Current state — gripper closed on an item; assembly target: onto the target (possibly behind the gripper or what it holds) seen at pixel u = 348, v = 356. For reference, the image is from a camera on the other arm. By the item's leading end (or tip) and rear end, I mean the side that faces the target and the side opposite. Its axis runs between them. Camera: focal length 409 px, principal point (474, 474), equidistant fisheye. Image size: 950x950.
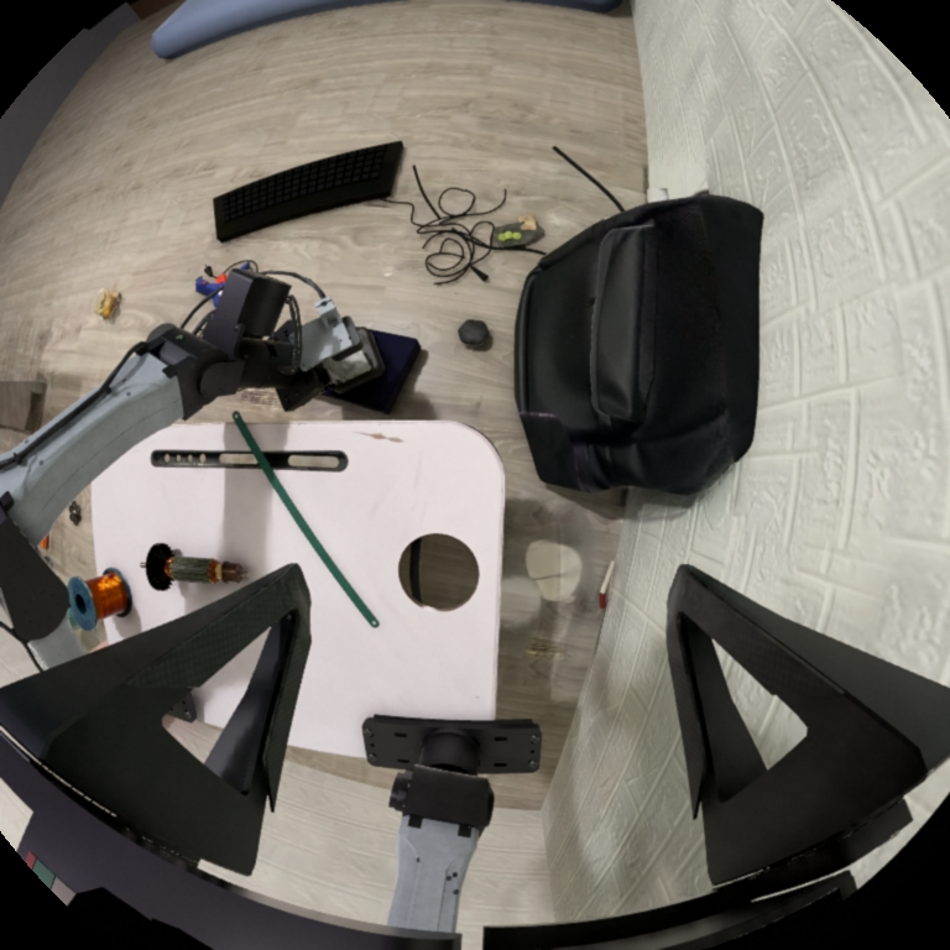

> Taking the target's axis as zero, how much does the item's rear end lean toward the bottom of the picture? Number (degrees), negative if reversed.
-6.8
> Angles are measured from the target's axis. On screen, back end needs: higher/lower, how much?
Lower, 6.8°
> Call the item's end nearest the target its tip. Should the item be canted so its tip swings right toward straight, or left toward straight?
Right
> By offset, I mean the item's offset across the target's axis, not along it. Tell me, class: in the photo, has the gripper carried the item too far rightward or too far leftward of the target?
It has carried it too far leftward.
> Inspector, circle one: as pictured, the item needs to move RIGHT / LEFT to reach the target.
Right
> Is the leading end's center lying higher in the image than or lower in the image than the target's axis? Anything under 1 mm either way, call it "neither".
Lower
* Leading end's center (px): (333, 369)
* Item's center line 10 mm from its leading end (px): (333, 366)
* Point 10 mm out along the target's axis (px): (346, 355)
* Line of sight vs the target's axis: 25.4°
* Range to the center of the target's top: 64.8 cm
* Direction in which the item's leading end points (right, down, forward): [-0.27, 0.11, 0.96]
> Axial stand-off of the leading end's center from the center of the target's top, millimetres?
Unclear from this far: about 0 to 64 mm. A closer look would settle it.
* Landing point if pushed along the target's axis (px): (341, 374)
